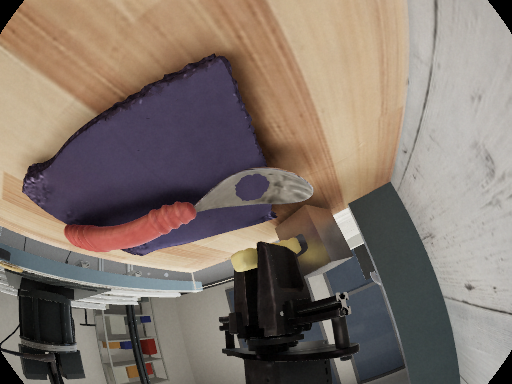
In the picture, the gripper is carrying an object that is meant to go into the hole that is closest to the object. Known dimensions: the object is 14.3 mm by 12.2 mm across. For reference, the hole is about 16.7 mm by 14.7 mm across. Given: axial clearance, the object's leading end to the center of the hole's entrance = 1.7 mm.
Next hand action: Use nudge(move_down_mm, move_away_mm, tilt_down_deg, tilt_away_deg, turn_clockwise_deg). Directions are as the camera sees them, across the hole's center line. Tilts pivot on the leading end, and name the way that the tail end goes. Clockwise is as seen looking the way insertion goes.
nudge(-0.5, -2.4, -8, 1, -2)
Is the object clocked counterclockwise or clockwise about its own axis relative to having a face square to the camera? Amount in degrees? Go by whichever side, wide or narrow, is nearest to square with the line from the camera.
12.8 degrees counterclockwise
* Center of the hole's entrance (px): (297, 246)
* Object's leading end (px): (293, 247)
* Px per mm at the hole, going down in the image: 1.3
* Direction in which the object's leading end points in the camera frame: [0.72, 0.04, 0.69]
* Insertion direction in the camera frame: [0.74, 0.17, 0.65]
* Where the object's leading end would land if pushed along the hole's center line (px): (295, 246)
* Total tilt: 7.9 degrees
